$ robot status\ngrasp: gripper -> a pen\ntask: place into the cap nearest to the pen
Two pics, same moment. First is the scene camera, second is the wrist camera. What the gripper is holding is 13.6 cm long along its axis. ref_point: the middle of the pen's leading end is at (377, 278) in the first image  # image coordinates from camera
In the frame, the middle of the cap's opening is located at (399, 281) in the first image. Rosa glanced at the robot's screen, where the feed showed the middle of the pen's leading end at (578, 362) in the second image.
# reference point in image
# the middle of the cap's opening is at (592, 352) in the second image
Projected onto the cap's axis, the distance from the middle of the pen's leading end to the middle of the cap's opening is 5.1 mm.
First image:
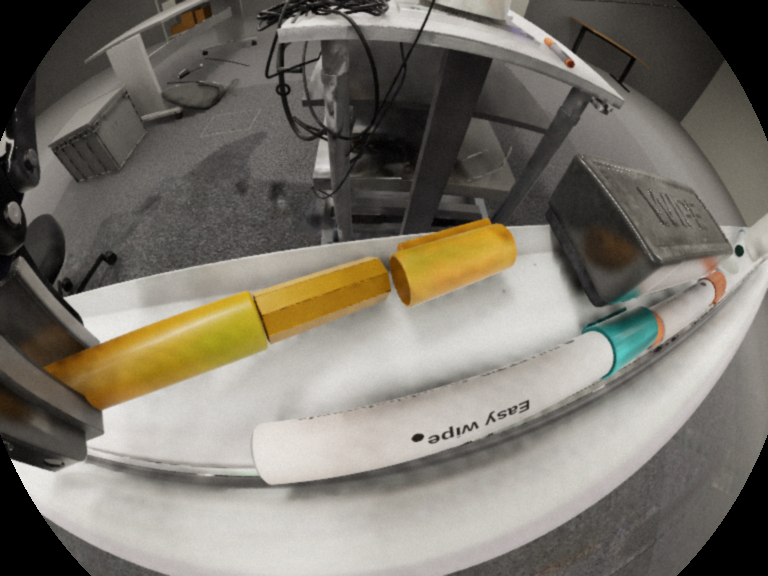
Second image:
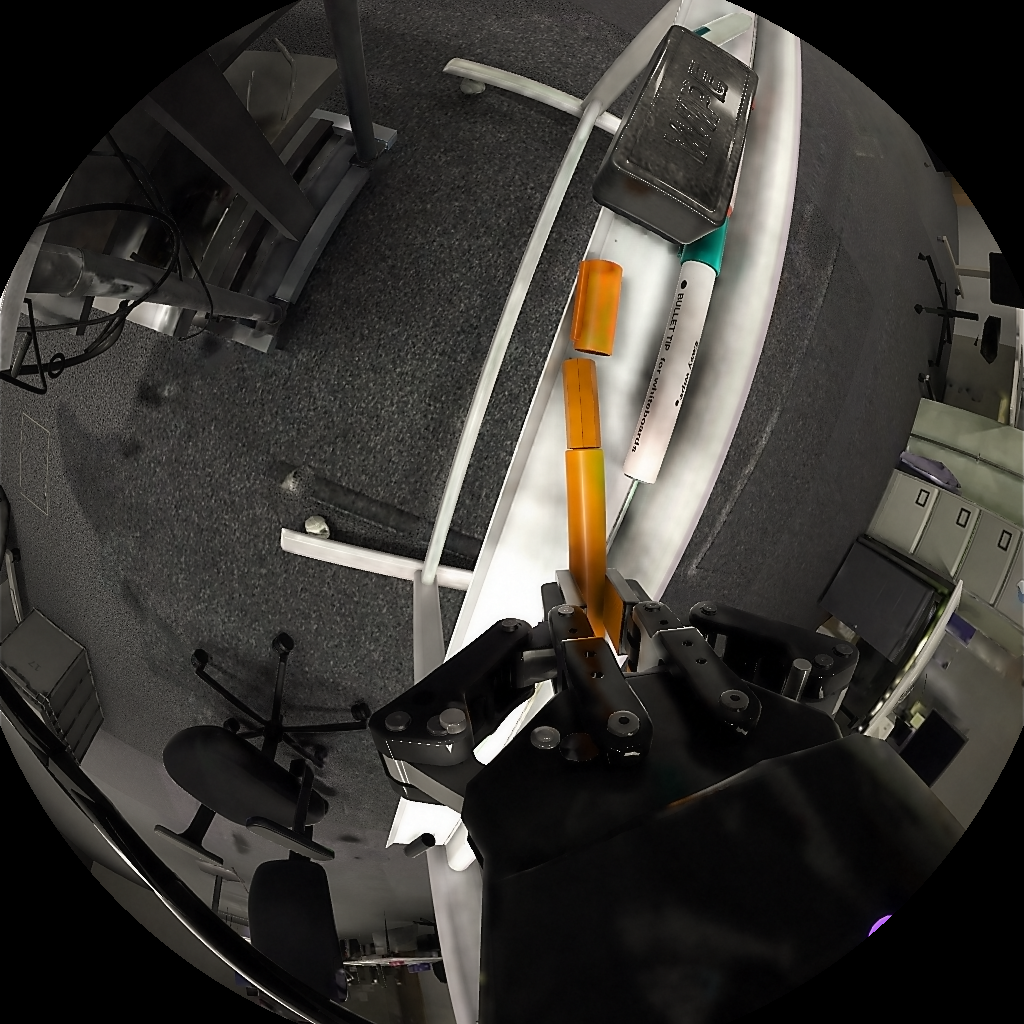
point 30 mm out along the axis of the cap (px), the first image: (298, 314)
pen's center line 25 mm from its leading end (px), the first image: (298, 305)
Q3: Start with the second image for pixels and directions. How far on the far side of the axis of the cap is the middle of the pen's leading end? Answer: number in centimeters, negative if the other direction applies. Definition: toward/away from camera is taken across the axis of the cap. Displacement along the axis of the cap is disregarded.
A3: +0.09
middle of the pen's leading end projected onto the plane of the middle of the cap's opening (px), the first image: (393, 273)
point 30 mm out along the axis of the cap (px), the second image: (580, 423)
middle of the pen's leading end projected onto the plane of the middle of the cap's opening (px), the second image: (580, 350)
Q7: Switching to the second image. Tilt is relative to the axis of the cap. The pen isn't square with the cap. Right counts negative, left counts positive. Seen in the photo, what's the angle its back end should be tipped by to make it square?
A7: 13°
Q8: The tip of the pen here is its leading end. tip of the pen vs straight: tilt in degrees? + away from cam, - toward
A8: +12°
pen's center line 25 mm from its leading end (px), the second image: (582, 422)
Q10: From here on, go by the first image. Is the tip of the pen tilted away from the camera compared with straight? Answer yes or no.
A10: yes
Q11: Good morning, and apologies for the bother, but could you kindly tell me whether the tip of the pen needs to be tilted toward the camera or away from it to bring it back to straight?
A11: Toward
